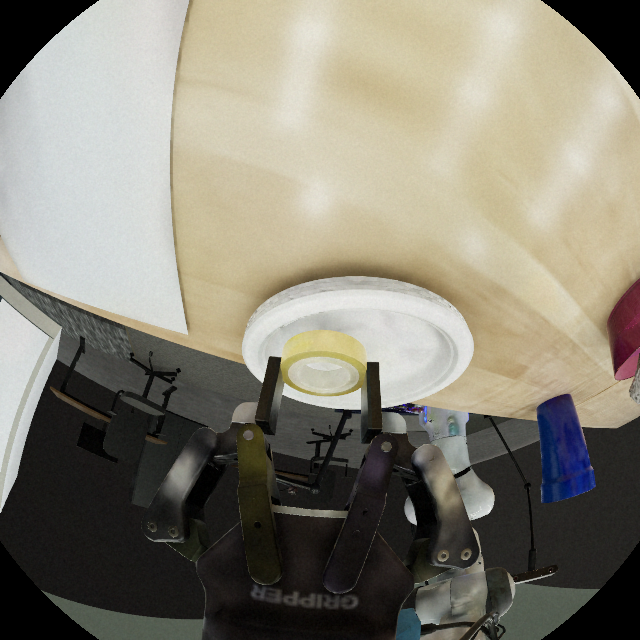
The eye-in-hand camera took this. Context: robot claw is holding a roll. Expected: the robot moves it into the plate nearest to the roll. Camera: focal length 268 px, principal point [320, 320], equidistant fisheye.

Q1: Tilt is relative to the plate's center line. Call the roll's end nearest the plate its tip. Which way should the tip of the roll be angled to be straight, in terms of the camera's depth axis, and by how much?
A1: Toward the camera, 5°
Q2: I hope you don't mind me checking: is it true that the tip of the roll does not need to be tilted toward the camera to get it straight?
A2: No
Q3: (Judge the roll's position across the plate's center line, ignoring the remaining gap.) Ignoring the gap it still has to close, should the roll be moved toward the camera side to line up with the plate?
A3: No
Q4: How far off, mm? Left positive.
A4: 21 mm
